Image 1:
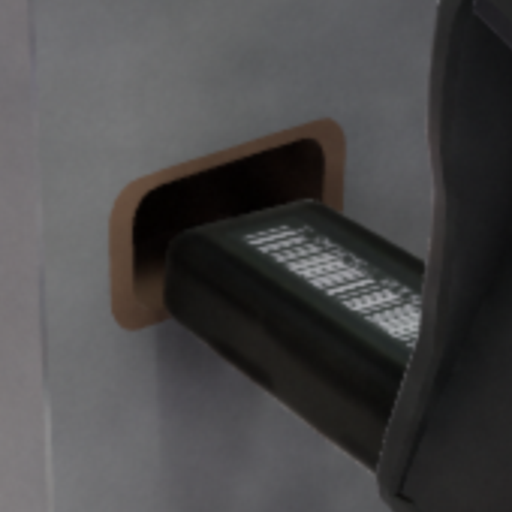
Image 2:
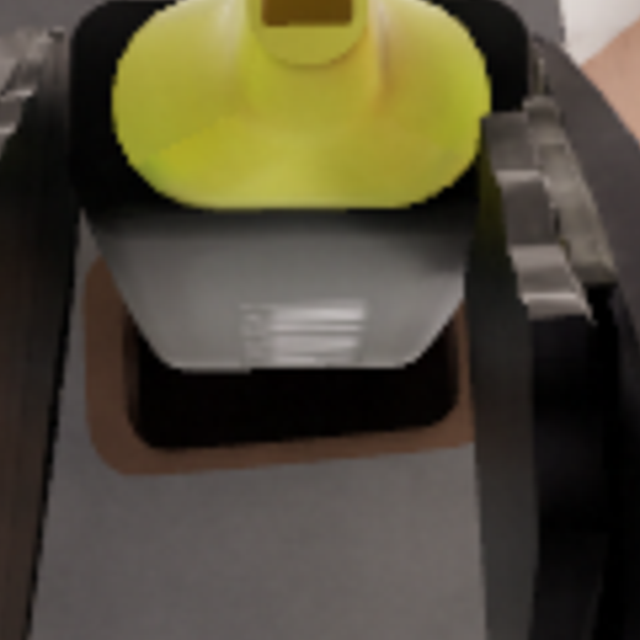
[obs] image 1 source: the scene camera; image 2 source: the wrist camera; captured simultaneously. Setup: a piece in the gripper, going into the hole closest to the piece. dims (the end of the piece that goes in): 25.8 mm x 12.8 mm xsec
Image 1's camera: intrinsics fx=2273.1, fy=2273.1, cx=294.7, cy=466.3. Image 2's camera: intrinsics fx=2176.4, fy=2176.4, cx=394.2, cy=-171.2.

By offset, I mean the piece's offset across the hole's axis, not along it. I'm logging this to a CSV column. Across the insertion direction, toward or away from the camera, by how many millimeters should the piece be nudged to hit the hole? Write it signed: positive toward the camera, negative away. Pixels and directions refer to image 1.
1.9
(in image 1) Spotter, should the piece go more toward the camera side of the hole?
Yes
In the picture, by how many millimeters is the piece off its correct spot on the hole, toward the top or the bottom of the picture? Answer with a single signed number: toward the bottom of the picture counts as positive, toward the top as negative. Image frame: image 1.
+2.8 mm
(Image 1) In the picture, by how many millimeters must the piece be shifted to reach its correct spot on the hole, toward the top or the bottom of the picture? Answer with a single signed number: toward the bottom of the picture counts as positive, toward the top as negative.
-2.8 mm
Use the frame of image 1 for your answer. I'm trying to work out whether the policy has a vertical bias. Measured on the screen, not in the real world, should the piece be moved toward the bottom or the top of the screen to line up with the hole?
Top
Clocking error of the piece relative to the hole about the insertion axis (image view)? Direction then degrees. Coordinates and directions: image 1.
CW 3.8 deg
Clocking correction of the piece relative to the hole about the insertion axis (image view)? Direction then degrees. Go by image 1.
CCW 3.8 deg
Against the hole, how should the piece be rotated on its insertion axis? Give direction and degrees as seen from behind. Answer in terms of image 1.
Anticlockwise 3.8°
